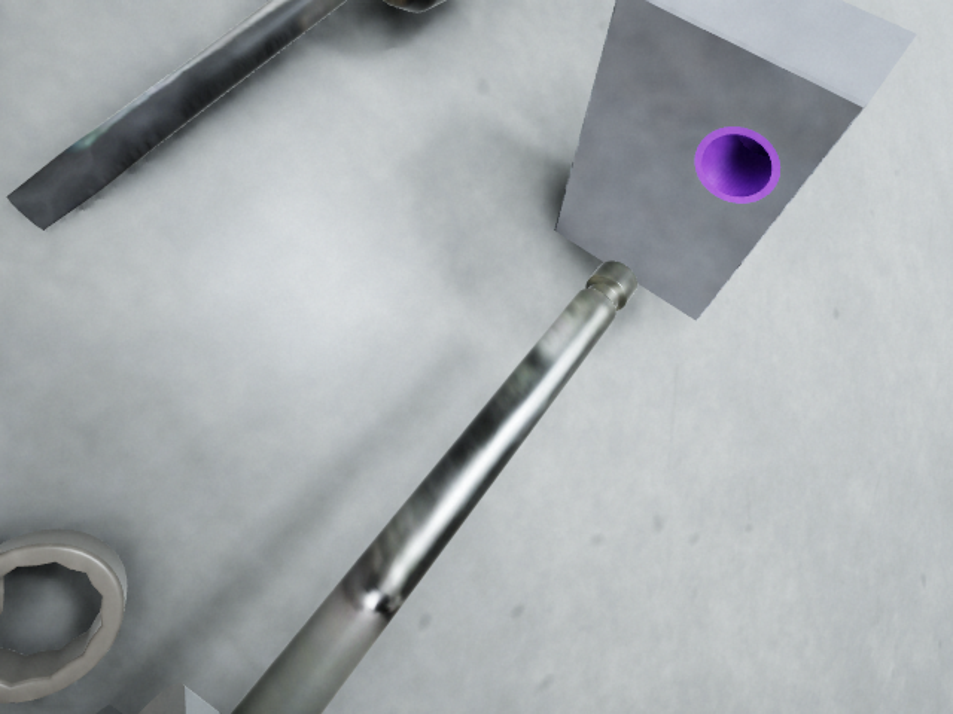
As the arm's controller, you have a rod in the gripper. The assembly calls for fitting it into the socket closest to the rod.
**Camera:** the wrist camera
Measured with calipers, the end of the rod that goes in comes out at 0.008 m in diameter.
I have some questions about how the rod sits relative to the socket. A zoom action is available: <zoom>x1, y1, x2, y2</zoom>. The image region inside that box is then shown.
<zoom>530, 100, 850, 420</zoom>
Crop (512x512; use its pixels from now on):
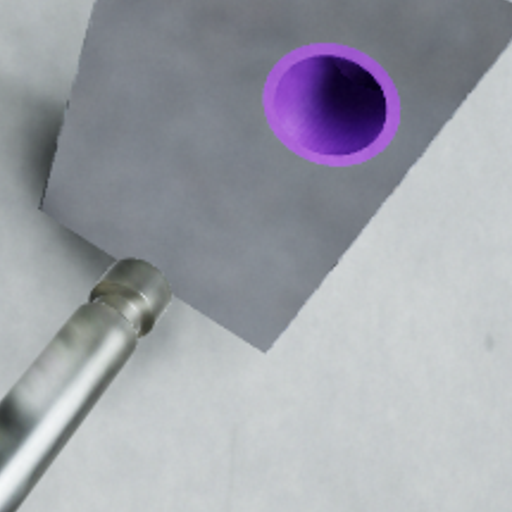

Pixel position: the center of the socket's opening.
[328, 107]

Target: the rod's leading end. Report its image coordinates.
[140, 285]

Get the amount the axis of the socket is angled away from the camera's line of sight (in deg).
39°

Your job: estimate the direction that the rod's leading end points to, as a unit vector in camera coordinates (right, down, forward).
[0.58, -0.65, 0.49]

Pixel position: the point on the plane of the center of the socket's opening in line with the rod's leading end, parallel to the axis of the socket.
[223, 186]

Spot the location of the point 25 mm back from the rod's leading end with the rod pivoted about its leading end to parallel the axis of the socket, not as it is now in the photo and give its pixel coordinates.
[12, 437]

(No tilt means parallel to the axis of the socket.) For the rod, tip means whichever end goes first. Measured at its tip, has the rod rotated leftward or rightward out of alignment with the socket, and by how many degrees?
Leftward, 2°

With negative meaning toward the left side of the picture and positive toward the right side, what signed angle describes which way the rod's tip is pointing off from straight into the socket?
-2°

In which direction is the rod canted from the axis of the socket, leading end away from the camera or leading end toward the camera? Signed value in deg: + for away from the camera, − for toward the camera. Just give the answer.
6

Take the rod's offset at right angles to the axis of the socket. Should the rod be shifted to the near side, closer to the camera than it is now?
Yes

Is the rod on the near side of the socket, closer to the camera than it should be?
No
